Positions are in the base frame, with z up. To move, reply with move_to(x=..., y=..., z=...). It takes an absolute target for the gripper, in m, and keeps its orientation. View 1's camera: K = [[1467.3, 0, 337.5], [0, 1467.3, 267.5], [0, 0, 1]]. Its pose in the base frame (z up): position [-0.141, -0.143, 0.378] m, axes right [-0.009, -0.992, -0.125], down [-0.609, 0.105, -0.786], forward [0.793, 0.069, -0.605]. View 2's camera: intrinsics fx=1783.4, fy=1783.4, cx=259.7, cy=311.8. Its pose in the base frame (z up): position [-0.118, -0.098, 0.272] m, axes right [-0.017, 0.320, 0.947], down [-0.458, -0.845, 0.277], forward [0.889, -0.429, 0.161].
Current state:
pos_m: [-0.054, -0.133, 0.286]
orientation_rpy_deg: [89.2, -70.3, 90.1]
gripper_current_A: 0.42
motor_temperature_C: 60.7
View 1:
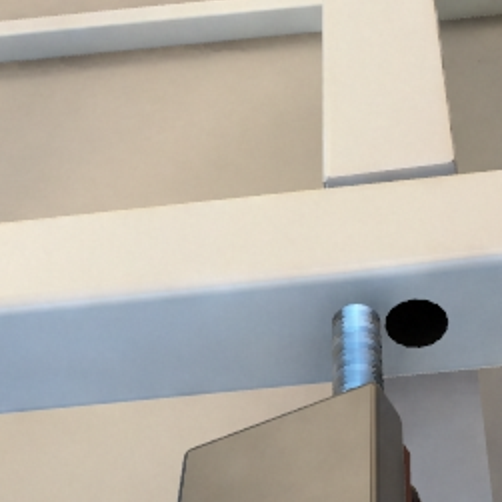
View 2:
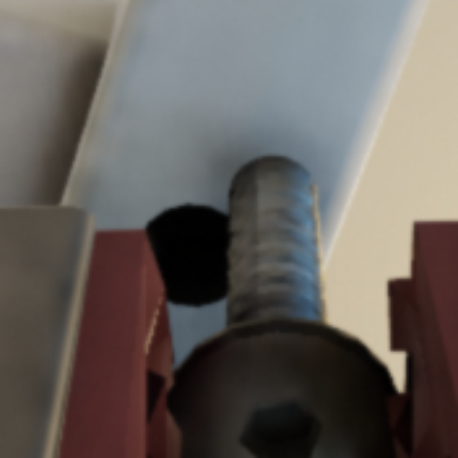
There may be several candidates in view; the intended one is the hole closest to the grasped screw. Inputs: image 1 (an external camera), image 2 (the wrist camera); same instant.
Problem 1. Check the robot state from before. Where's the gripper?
[-0.054, -0.133, 0.286]
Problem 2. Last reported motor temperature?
60.7 C
